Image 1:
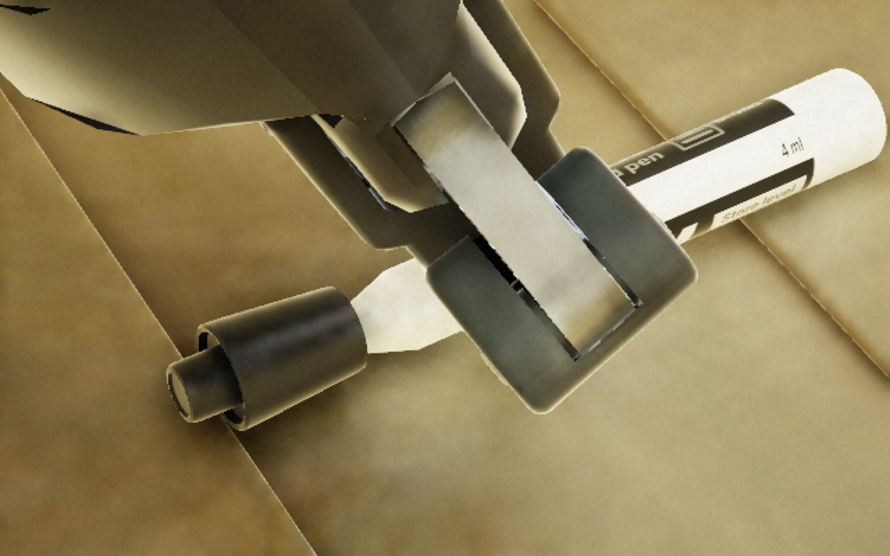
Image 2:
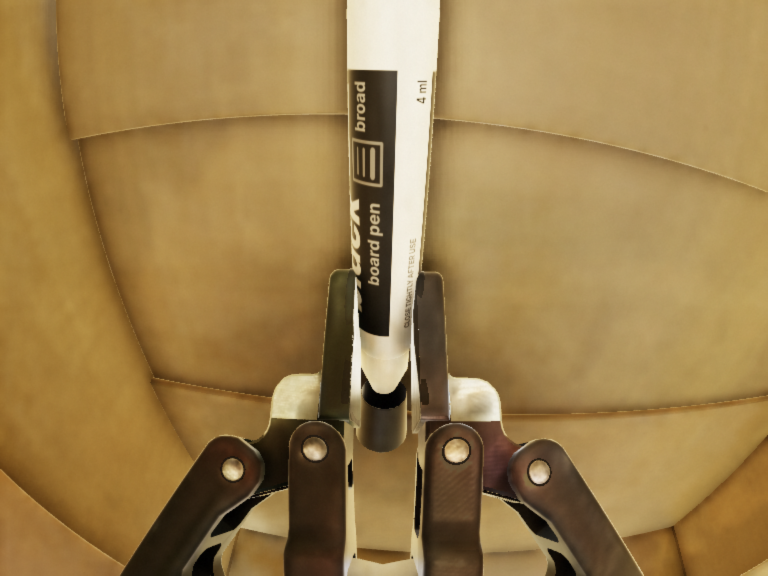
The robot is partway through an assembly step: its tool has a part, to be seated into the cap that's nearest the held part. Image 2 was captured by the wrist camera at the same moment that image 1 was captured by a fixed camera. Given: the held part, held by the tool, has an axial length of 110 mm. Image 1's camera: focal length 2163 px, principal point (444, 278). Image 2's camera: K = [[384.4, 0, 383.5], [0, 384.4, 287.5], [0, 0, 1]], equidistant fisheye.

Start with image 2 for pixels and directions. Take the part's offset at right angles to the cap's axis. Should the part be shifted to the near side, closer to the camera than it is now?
Yes

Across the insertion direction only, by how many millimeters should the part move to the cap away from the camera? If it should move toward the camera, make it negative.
-1.9 mm

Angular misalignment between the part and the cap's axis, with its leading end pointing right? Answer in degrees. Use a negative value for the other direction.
1

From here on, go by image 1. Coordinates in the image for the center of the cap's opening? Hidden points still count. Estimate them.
(343, 328)

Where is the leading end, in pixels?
(351, 331)

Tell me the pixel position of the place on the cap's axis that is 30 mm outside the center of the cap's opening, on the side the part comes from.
(496, 267)

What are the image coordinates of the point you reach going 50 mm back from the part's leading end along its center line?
(595, 226)

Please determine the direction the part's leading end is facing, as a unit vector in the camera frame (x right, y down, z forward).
[-0.84, 0.36, -0.41]

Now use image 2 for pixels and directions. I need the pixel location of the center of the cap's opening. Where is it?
(383, 392)

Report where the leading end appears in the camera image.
(383, 384)

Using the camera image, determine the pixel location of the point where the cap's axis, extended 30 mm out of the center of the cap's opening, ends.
(388, 320)

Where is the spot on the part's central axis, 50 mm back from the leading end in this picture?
(387, 247)

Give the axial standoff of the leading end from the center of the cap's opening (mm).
1.7 mm

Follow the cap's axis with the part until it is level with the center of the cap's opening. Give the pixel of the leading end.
(383, 388)

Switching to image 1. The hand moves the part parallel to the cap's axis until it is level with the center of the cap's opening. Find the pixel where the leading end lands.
(342, 335)
